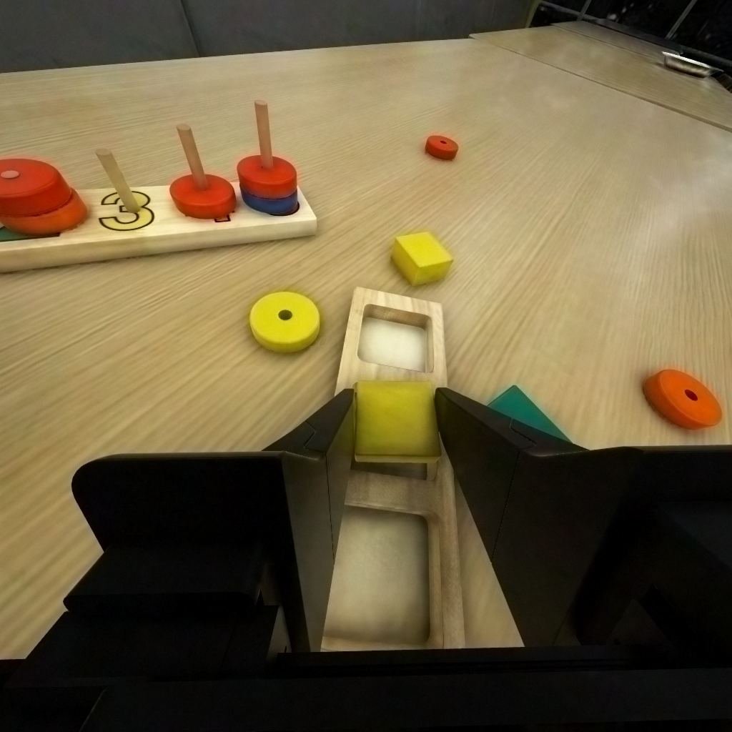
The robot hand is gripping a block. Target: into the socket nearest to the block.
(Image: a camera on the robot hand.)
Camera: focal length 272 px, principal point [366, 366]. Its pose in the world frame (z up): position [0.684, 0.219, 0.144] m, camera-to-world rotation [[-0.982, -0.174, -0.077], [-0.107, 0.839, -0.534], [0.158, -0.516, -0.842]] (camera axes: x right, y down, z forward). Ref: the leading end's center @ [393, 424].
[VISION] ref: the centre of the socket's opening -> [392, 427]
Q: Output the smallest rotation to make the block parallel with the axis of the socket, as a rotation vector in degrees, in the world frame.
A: [-1, -9, 0]
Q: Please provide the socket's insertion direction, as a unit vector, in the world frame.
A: [0.00, 0.00, -1.00]
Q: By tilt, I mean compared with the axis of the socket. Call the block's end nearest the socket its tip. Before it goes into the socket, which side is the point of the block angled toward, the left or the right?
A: It's angled toward the right.
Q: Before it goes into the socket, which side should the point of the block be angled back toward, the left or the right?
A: It should be angled back toward the left.
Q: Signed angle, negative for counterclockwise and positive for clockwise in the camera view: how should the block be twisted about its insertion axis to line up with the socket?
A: 5°
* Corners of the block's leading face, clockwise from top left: [357, 391], [427, 392], [436, 463], [355, 462]
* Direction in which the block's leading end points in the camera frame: [-0.01, 0.55, 0.83]
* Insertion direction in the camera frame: [-0.16, 0.52, 0.84]
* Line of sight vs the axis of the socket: 24°
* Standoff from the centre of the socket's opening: 3.1 mm
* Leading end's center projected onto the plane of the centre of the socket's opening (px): [392, 427]
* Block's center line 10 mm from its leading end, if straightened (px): [400, 416]
